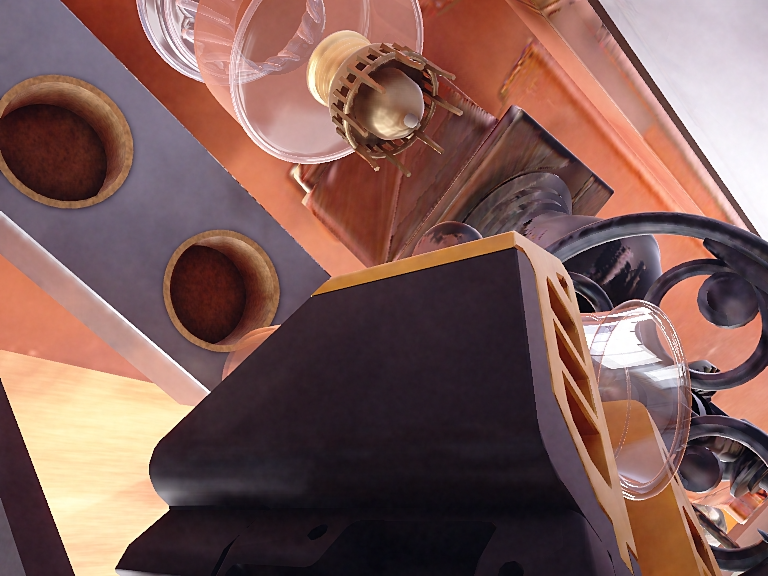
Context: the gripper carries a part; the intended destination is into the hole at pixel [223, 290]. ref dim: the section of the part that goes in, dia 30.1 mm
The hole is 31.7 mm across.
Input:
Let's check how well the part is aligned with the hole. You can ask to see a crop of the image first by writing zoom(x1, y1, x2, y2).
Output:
zoom(90, 100, 520, 530)
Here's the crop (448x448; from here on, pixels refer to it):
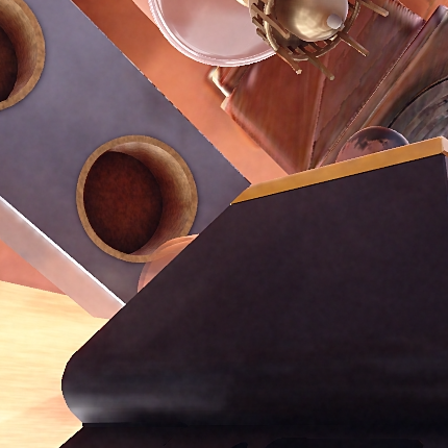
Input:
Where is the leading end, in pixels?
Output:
[185, 292]
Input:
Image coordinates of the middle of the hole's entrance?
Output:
[139, 198]
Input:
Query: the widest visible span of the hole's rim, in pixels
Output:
114 px
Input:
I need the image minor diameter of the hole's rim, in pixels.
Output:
107 px
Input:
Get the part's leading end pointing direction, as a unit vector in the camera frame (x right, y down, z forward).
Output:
[-0.68, 0.06, 0.73]
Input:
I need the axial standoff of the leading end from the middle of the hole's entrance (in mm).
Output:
26.2 mm
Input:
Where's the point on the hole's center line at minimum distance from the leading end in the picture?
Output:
[179, 189]
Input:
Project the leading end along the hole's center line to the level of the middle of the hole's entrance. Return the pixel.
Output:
[145, 290]
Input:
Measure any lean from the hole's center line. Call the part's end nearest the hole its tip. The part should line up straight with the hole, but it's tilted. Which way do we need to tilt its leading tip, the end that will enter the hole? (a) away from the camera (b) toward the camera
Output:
a
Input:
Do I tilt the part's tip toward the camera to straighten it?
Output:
No.
